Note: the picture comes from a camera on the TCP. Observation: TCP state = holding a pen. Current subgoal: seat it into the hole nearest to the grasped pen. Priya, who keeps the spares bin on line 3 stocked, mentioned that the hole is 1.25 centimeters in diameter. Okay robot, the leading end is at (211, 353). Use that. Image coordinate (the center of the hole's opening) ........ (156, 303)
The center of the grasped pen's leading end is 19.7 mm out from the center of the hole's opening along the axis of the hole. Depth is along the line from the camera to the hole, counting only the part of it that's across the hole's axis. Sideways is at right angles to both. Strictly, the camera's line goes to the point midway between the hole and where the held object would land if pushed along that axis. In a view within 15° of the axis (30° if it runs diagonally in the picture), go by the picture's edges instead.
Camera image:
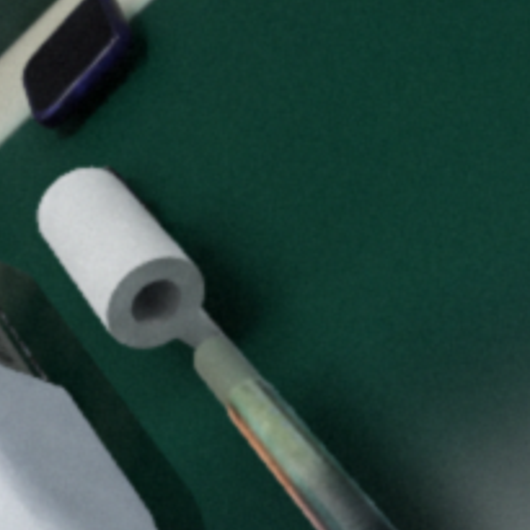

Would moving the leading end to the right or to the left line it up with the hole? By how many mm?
3 mm left
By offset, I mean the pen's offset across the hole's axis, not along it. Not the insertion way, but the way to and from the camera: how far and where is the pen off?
4 mm too far from the camera
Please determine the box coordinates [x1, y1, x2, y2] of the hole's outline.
[131, 279, 181, 326]
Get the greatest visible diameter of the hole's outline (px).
55
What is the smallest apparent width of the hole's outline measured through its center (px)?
41
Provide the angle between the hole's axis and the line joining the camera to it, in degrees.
41
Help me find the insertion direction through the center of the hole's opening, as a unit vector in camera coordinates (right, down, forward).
[-0.47, -0.47, 0.75]
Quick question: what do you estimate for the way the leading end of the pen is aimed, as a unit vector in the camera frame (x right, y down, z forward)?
[-0.47, -0.47, 0.75]
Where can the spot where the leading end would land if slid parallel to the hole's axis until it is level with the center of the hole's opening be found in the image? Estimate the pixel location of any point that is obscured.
(173, 306)
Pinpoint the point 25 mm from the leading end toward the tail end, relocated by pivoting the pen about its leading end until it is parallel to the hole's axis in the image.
(267, 421)
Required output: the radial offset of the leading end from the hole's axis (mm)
5
